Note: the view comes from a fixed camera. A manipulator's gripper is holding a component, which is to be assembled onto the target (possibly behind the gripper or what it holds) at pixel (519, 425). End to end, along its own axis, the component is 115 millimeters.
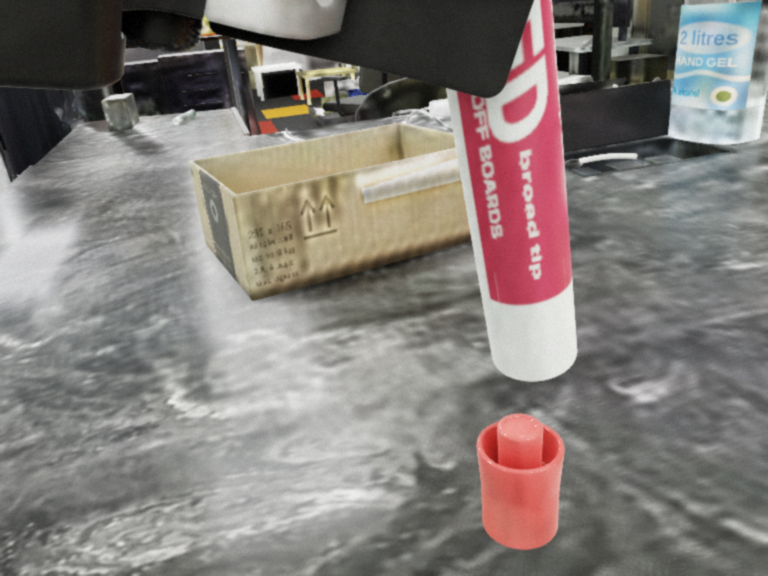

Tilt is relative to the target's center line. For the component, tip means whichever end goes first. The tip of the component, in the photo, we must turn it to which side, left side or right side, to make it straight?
left
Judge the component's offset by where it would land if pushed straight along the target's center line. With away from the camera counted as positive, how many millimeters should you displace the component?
-1.2 mm
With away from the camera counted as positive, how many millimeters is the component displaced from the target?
1.2 mm
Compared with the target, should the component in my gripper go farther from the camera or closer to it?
It should go closer to the camera.
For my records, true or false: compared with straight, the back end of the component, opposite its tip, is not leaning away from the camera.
True
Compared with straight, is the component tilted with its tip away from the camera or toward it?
It's tilted with its tip away from the camera.
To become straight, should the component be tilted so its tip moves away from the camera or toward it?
It should be tilted so its tip moves toward the camera.
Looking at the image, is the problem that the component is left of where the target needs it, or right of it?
It's right of it.
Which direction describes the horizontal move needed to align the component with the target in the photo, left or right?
Left
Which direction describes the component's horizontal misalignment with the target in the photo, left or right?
Right
